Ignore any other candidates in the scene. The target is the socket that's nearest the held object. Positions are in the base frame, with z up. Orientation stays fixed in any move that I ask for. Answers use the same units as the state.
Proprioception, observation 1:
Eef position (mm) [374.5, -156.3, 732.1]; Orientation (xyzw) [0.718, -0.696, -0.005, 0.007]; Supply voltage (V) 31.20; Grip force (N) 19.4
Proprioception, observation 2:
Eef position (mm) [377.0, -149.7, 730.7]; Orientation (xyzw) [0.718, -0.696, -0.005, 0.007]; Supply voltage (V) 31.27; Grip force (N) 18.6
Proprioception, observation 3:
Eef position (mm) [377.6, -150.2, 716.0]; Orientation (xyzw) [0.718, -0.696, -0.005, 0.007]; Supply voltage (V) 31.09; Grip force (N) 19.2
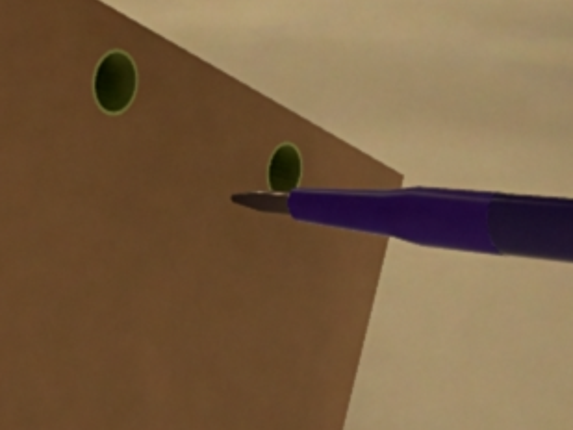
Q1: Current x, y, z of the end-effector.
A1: [377.6, -150.2, 716.0]
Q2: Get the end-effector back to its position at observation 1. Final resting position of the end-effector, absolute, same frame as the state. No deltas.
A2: [374.5, -156.3, 732.1]
